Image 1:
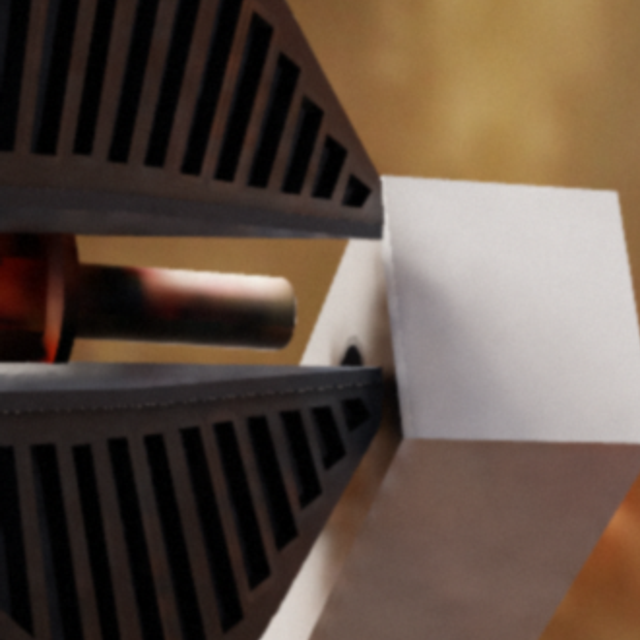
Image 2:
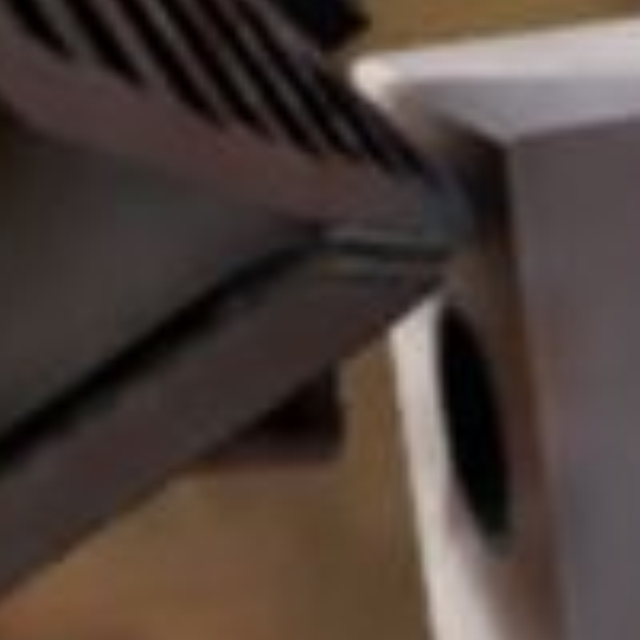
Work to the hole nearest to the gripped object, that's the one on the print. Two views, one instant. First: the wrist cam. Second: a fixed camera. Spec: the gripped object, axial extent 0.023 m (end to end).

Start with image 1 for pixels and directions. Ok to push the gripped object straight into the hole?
No. Tilt the gripped object's back end 8 degrees away from the camera, pivoting on its leading end. Shift the gripped object 7 mm down in the image and 5 mm toward the camera. Then push it straight in.
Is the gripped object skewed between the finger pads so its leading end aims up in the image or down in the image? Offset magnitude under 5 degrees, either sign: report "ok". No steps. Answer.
ok
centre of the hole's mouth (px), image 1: [349, 407]
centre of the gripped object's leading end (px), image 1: [286, 314]
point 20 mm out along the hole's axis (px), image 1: [67, 399]
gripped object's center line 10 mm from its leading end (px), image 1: [153, 309]
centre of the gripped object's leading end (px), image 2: [329, 403]
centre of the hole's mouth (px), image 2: [471, 424]
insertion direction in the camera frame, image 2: [0.89, -0.21, 0.40]
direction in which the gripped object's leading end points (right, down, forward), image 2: [0.86, -0.11, 0.50]
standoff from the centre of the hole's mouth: 4 mm
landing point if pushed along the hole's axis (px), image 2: [418, 386]
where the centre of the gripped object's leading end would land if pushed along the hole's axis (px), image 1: [338, 317]
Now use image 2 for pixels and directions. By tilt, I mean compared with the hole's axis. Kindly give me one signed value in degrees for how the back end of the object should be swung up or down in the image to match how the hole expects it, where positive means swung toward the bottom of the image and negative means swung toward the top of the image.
+5°
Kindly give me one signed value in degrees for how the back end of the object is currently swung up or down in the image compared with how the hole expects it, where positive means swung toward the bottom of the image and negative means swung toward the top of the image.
-5°
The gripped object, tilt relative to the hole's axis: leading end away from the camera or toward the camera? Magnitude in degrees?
6 degrees away
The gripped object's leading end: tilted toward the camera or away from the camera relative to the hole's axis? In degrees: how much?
6 degrees away
